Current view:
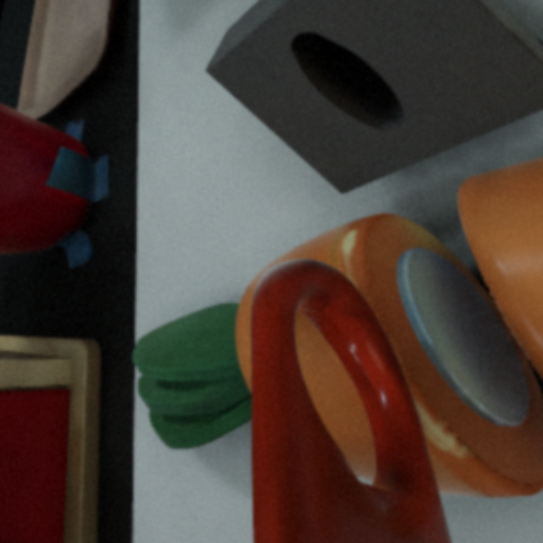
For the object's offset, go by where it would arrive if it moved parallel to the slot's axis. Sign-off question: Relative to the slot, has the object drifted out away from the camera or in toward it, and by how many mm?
Out away from the camera, 10.5 mm

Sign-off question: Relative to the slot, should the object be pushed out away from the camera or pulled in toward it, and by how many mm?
In toward the camera, 10.5 mm

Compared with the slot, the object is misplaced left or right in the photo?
Left

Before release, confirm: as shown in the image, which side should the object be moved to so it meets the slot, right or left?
Right

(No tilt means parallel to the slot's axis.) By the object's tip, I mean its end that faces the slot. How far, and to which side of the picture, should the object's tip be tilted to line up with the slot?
14° to the right

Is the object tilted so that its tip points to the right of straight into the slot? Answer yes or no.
no

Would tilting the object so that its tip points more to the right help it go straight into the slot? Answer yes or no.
yes
